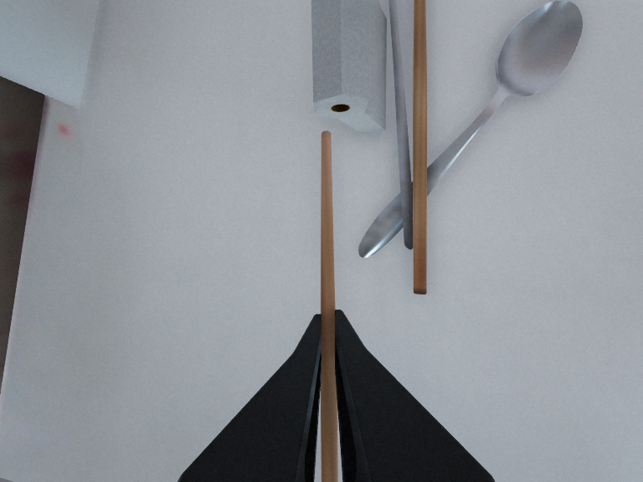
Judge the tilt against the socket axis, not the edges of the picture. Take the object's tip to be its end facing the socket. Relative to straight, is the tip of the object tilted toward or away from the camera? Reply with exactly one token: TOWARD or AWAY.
AWAY

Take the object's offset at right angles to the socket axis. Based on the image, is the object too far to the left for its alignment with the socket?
Yes

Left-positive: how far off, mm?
6.8 mm

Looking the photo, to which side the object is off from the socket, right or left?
Left

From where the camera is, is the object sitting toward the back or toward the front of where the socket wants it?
front
